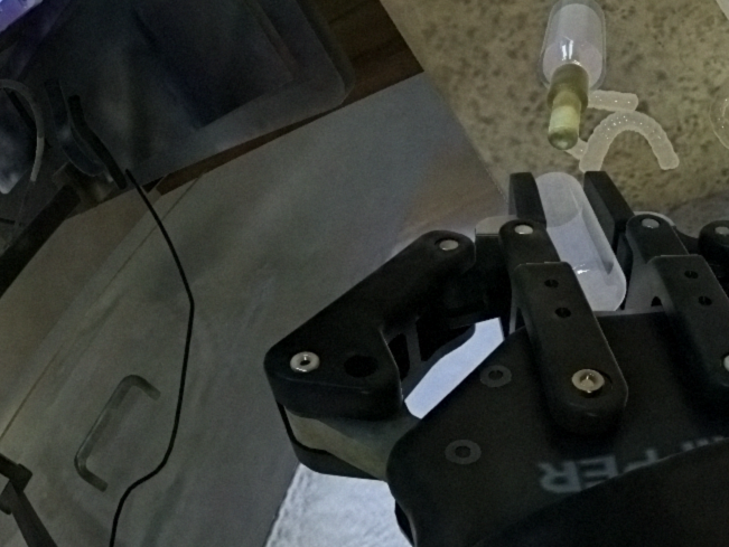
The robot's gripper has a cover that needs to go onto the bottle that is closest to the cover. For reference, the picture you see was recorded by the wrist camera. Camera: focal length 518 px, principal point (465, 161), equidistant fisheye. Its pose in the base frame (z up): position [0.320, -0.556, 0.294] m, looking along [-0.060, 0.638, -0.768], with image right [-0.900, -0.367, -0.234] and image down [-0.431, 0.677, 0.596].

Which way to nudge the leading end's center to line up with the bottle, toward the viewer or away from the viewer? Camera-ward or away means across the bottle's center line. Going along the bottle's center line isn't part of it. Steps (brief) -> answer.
Leading end at (553, 200), bottle at (562, 139)
Gap along the axis ≈ 34.4 mm
Pushed straight on, it lands at (562, 142)
Its miss has a component of 3.6 px away from the viewer
Scale that way ≈ 2.09 px/mm
Offset = 3.6 / 2.09 = 1.7 mm
Final answer: toward
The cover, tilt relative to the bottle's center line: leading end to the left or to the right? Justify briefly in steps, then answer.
Leading end at (553, 200)
50 mm back along its center line: (586, 284)
If it were straight, that would be at (532, 319)
The difference has a component of 45.1 px to the right
At about 3.75 px/mm, that's 45.1 / 3.75 = 12.0 mm
Its back end leans asin(12.0 / 50) = 14° that way, so its leading end points to the left
Final answer: left
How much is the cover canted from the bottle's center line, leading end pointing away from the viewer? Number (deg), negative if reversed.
+17
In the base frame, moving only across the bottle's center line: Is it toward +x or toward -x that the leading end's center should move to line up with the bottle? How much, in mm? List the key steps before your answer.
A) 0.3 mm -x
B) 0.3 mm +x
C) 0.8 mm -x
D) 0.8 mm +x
Move to the right ≈ -0.2 mm, along [-0.93, -0.37, 0.00]
Move away from the viewer ≈ -1.7 mm, along [-0.37, 0.93, 0.00]
x: -0.2 × -0.93 + -1.7 × -0.37 = 0.8 mm
Final answer: D
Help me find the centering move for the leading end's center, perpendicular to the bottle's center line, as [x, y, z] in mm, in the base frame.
[0.8, -1.5, 0.0]
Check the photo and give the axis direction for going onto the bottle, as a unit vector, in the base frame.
[0.00, 0.00, -1.00]
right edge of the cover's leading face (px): (583, 201)
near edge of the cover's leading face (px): (555, 171)
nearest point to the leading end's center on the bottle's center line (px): (553, 196)
